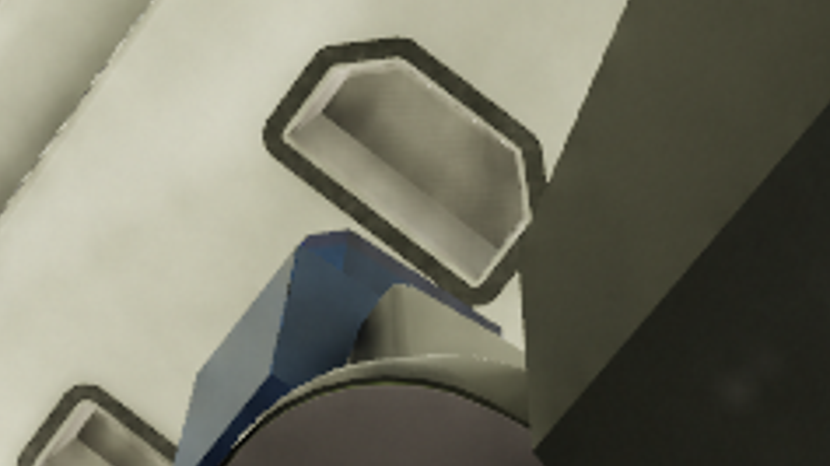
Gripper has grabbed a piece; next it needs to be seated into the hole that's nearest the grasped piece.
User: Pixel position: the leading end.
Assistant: (393, 319)
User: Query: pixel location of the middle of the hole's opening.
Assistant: (418, 160)
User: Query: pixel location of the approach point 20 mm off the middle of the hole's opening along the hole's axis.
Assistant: (368, 209)
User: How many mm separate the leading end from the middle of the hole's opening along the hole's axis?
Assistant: Can't tell exactly when looking along the axis: about 20 to 44 mm. A side view would help.
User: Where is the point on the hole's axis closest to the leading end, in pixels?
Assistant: (338, 238)
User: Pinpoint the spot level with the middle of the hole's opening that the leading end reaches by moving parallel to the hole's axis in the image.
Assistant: (466, 231)
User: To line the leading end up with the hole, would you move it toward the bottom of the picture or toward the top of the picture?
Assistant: up
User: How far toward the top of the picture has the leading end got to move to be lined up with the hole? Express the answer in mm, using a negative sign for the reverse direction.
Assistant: 5
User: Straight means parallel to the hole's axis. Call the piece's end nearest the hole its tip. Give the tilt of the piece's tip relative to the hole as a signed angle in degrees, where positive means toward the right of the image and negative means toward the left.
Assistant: -6°
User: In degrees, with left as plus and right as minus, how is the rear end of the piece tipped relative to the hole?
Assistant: -6°
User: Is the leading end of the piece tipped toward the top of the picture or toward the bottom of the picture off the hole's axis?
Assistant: up
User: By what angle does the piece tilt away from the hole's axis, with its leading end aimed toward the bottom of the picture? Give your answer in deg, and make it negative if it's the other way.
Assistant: -16
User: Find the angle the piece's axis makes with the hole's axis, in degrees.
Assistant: 17°
